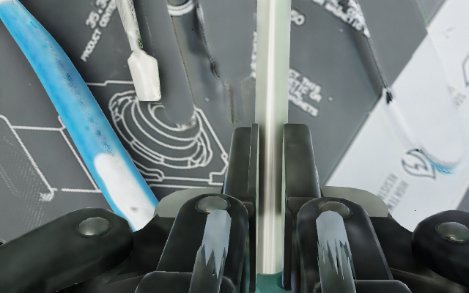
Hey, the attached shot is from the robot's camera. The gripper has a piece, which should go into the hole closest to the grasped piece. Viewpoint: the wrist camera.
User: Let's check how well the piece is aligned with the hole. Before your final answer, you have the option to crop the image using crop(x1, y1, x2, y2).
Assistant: crop(200, 143, 350, 293)
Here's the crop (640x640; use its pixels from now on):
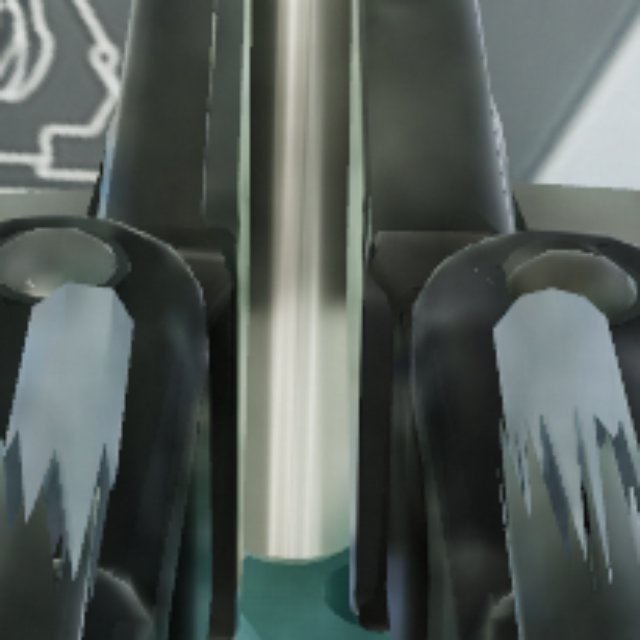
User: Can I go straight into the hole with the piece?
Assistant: Not yet. Tilt the piece's back end 5.5° toward the viewer, pivoting on its leading end. Move the piece 6.8 mm to the right and 1.5 mm toward the viewer. Then guide it straight in.
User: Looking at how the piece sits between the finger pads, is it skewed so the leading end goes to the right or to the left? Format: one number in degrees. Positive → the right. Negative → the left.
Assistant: -0.7
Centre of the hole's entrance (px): x=403, y=594
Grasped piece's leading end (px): x=288, y=544
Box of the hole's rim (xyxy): [322, 555, 485, 636]
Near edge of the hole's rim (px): x=404, y=636
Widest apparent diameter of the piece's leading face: 133 px
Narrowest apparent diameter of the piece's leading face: 51 px
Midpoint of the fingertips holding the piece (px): x=298, y=83
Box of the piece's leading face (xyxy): [222, 519, 355, 570]
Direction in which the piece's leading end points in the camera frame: [-0.01, 0.99, 0.15]
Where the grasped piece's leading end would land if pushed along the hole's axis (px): x=288, y=576
